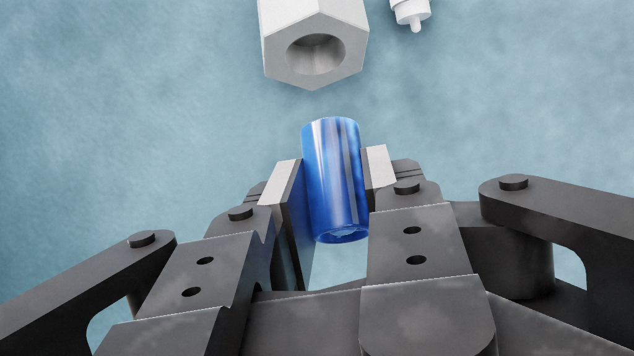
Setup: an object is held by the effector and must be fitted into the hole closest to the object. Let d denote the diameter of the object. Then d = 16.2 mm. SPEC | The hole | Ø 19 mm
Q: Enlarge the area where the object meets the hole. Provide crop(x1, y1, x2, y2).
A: crop(130, 0, 450, 320)
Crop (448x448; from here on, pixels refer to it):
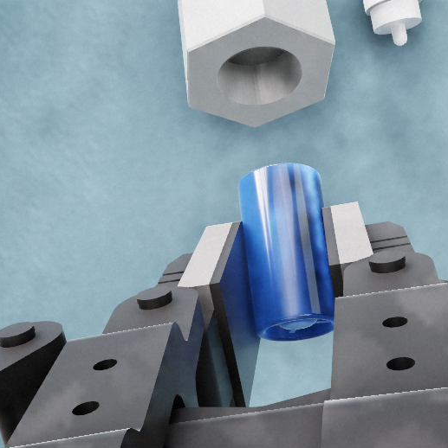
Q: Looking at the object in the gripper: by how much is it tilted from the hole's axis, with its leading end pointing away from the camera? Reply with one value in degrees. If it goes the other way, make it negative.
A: -7
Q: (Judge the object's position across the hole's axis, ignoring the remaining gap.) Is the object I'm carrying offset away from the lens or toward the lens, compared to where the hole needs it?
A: It's offset toward the lens.
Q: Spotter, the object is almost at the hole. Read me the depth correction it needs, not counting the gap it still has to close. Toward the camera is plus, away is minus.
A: -5 mm
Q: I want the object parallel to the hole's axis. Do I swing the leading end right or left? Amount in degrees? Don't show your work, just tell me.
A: Left, 2 deg
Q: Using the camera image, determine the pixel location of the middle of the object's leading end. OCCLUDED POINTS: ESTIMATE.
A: (279, 182)
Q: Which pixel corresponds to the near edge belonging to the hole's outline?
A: (254, 47)
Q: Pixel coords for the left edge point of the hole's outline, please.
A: (217, 84)
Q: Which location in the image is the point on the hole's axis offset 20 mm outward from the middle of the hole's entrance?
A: (271, 150)
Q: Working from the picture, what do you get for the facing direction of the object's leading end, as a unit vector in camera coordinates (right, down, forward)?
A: [-0.11, -0.92, 0.37]
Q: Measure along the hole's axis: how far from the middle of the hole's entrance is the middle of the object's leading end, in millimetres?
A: 31 mm
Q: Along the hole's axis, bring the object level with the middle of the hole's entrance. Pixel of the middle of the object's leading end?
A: (259, 61)
